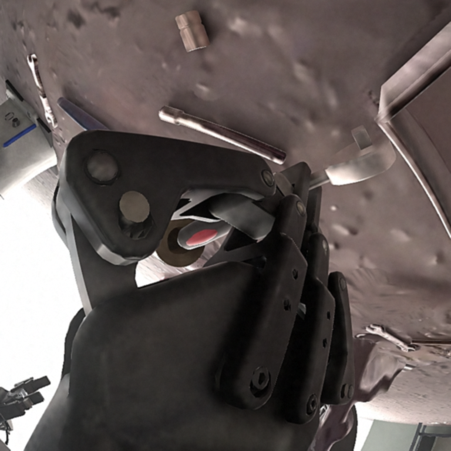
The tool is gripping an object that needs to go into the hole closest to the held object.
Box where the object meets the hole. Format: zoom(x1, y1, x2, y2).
zoom(150, 200, 250, 300)
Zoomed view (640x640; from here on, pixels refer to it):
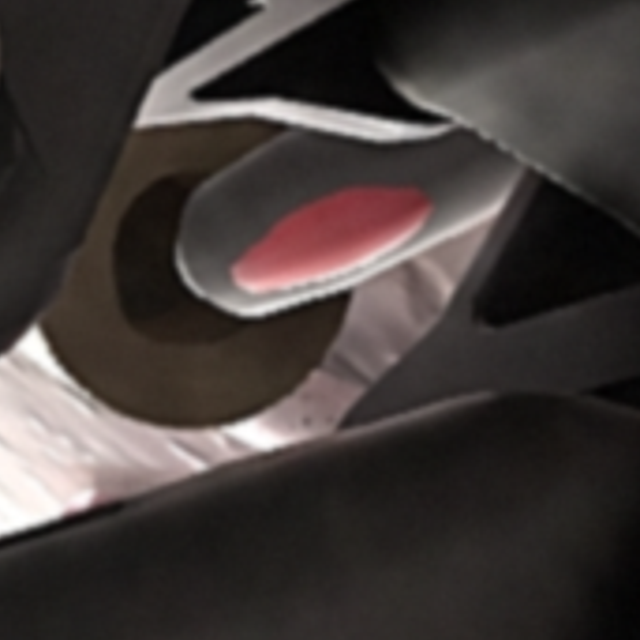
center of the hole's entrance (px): (196, 257)
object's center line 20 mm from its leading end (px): (305, 214)
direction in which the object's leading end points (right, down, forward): [-0.68, 0.30, 0.66]
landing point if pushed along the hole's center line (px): (197, 258)
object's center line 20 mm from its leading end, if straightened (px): (258, 268)

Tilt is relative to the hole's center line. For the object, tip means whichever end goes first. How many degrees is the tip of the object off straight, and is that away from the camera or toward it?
16°, toward the camera

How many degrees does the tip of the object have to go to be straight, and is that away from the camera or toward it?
16°, away from the camera

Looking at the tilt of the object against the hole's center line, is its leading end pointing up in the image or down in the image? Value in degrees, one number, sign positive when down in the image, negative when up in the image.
20

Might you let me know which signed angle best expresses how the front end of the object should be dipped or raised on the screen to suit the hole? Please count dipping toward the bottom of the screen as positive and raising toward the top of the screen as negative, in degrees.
-20°
